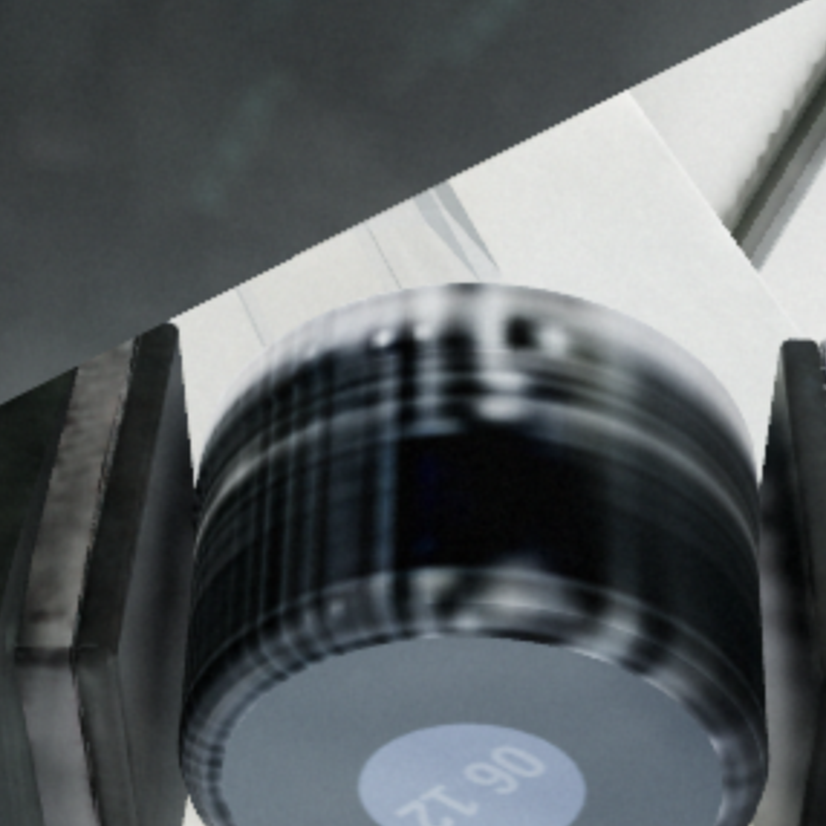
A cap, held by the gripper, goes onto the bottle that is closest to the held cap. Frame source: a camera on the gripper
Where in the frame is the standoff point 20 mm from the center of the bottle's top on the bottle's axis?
(445, 623)
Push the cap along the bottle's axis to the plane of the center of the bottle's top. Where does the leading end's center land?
(377, 287)
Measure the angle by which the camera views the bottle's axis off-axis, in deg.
58
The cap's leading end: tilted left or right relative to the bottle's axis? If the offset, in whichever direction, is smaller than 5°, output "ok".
right
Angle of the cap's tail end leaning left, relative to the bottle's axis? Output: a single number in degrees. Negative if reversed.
23
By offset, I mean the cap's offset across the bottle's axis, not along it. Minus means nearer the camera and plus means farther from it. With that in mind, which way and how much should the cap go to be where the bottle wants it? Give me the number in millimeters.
+2.9 mm
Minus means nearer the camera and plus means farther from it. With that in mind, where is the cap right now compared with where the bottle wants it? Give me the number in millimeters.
-2.9 mm
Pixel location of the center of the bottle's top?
(310, 351)
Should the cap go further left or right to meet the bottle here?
left
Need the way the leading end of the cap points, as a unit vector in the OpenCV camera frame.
[0.04, -0.61, 0.80]
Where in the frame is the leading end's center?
(476, 473)
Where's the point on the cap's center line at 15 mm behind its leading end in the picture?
(471, 700)
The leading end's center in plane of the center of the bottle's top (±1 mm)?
no
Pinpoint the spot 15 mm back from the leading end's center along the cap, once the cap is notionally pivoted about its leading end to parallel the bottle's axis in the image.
(596, 699)
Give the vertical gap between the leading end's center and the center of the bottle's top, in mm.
14.2
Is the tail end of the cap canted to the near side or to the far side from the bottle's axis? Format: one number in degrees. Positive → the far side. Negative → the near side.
-16
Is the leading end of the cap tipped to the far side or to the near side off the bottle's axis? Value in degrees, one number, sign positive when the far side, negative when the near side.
16
